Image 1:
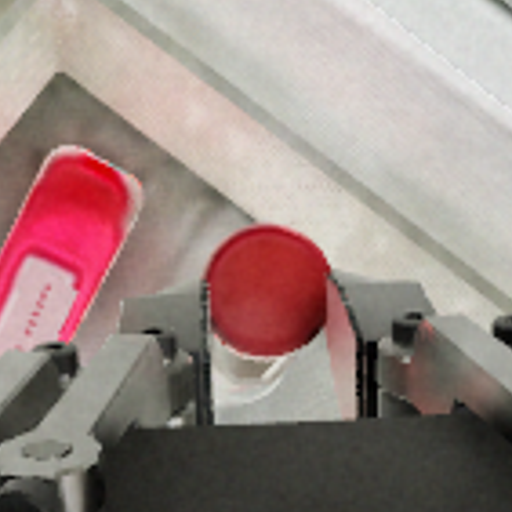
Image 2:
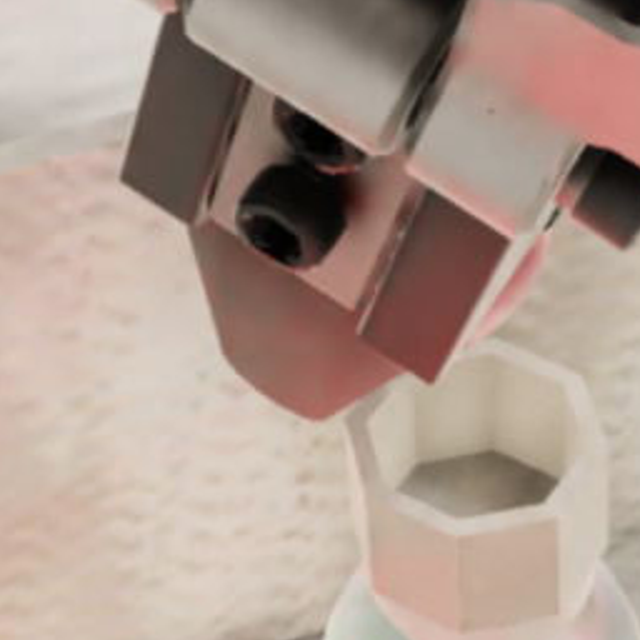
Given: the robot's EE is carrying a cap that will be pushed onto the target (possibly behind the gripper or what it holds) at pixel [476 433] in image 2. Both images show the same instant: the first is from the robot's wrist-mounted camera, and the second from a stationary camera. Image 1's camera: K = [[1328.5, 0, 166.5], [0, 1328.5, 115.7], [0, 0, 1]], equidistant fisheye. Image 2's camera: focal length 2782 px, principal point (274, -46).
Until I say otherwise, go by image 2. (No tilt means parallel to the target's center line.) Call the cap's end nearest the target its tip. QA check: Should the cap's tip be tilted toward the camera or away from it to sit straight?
The tip should be tilted 5.7° toward the camera.
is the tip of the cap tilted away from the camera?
yes
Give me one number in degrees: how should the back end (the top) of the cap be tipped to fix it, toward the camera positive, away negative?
-5.7°
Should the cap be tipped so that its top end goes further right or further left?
right
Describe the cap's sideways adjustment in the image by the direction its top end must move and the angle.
Right, 5.1°
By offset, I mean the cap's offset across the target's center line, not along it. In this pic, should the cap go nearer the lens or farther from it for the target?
Nearer
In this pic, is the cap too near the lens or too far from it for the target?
Too far
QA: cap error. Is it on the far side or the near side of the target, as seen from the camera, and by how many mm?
Far side, 4 mm
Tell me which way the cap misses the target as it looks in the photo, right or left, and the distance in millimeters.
Left, 6 millimeters
